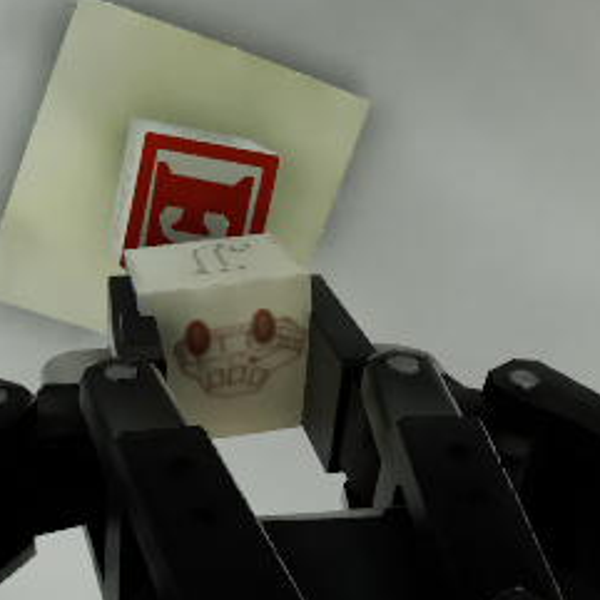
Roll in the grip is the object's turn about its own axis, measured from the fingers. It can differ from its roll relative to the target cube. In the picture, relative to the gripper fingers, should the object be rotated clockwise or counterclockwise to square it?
It should be rotated clockwise.

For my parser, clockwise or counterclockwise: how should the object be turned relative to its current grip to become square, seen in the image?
clockwise

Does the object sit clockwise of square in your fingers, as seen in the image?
No

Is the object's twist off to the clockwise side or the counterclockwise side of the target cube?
counterclockwise

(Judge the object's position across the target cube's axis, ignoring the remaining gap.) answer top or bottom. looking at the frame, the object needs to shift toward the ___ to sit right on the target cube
top
